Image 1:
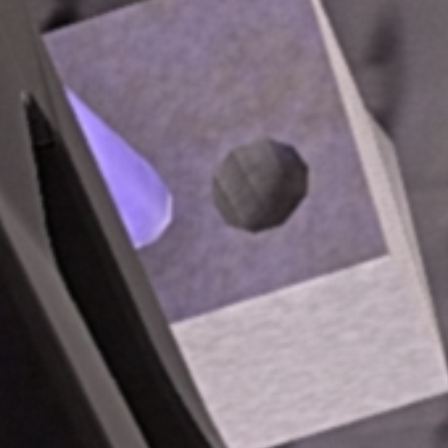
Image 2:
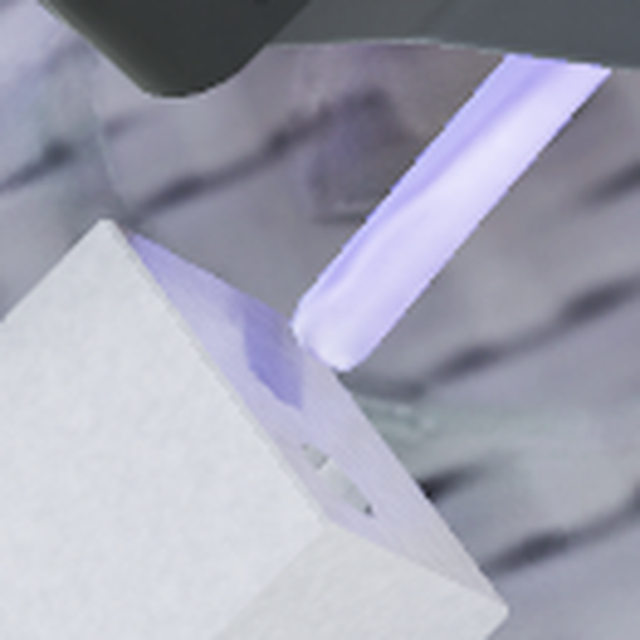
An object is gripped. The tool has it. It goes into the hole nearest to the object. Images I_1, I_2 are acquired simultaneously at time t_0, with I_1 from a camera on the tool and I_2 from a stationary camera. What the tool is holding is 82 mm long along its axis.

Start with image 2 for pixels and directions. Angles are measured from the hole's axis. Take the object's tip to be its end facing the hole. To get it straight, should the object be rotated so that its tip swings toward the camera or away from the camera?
Away from the camera
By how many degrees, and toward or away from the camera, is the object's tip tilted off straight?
5 degrees, toward the camera.
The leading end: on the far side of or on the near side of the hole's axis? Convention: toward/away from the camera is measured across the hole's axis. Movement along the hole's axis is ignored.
Far side
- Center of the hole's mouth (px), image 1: (260, 185)
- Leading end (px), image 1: (139, 216)
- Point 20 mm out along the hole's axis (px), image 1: (203, 85)
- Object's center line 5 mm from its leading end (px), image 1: (116, 193)
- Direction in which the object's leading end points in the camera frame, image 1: [0.33, 0.42, 0.84]
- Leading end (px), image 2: (311, 354)
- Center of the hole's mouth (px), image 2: (337, 479)
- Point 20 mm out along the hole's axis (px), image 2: (515, 304)
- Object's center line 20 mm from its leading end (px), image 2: (478, 166)
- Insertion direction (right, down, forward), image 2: [-0.68, 0.67, 0.28]
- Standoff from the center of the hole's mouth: 5 mm
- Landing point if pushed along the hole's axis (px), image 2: (270, 395)
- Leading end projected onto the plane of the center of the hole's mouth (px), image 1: (154, 237)
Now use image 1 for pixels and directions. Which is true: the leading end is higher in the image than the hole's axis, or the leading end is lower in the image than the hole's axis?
Lower
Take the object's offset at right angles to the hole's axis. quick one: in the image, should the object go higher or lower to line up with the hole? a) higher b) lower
a
